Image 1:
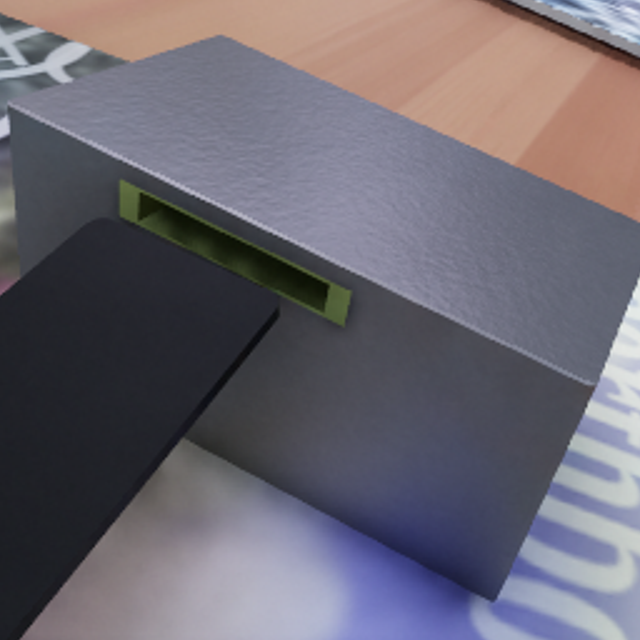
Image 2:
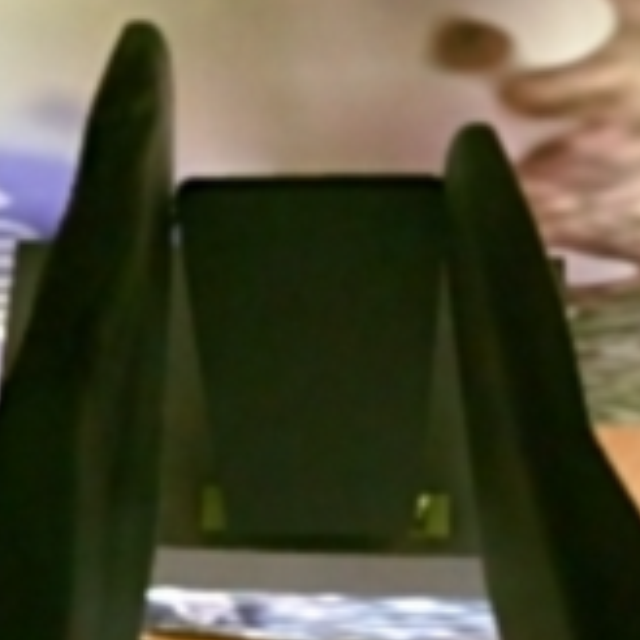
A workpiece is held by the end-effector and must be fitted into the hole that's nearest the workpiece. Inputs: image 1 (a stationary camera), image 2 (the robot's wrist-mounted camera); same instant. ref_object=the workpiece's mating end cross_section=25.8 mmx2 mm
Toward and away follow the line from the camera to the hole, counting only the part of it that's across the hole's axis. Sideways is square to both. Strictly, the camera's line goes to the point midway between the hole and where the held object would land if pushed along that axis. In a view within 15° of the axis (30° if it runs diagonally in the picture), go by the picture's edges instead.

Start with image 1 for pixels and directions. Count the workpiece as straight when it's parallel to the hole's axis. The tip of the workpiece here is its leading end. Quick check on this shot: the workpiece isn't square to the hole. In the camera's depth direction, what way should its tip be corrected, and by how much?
Away from the camera, 12°

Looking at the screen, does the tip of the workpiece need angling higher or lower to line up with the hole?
Lower

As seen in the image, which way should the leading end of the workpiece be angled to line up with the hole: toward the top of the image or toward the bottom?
bottom

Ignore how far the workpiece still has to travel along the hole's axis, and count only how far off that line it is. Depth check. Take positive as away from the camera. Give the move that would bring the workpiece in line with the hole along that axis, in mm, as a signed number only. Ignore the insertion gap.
+3.3

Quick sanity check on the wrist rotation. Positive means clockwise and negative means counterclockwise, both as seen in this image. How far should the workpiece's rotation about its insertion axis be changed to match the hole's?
2°

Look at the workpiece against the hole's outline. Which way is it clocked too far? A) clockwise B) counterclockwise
B

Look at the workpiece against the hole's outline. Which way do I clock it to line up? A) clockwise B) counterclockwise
A

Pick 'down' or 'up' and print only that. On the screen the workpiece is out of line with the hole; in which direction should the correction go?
down
